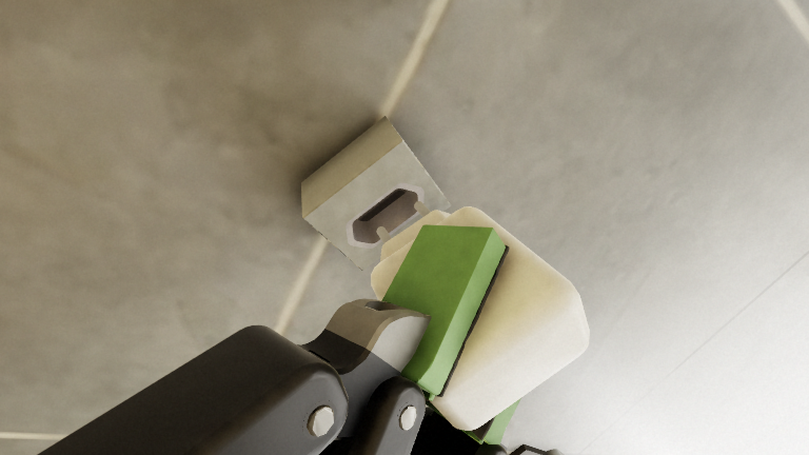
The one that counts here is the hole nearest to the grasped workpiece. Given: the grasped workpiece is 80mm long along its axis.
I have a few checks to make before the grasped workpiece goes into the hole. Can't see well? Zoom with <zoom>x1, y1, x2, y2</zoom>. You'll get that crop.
<zoom>310, 5, 760, 455</zoom>
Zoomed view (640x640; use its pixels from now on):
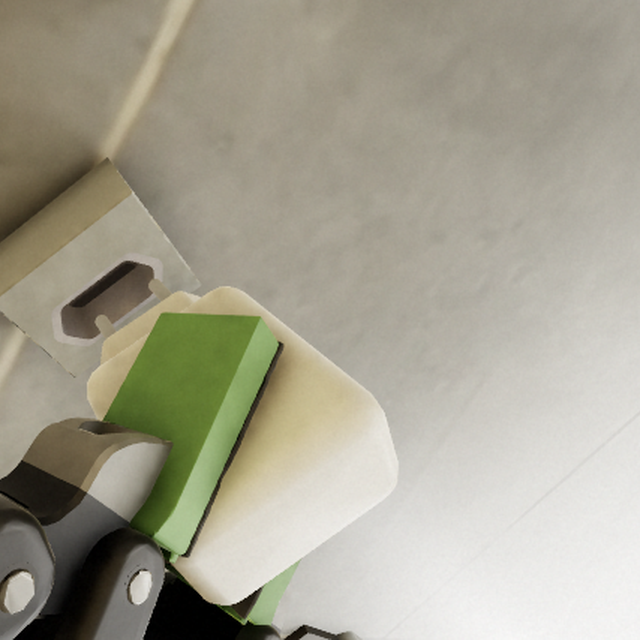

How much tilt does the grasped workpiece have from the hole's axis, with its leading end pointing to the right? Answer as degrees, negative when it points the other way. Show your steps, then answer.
Leading end at (128, 302)
50 mm back along its center line: (210, 407)
If it were straight, that would be at (184, 424)
The difference has a component of 31.0 px to the right
At about 4.84 px/mm, that's 31.0 / 4.84 = 6.4 mm
Its rear end leans asin(6.4 / 50) = 7° that way, so its leading end points to the left
So: -7

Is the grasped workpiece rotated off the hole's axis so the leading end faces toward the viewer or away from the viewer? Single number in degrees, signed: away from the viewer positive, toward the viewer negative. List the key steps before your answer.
If it were straight, the grasped workpiece would be seen about 34° from end-on
It's seen about 33° from end-on
Its rear end leans 34 - 33 = 1° toward the viewer, so its leading end points away from the viewer
So: 1

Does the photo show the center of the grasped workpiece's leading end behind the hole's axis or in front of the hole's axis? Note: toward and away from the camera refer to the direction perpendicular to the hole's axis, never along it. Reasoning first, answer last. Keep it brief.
Leading end at (128, 302), hole at (107, 301)
Gap along the axis ≈ 10.6 mm
Pushed straight in, it lands at (120, 285)
Its miss has a component of 10.2 px toward the viewer
Scale that way ≈ 2.81 px/mm
Offset = 10.2 / 2.81 = 3.6 mm
So: In front

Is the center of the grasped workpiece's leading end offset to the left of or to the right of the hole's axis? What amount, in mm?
Right, 5.4 mm

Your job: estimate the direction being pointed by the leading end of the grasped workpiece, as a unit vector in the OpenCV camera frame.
[-0.35, -0.45, 0.82]

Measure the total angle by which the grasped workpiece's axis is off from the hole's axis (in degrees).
7 deg
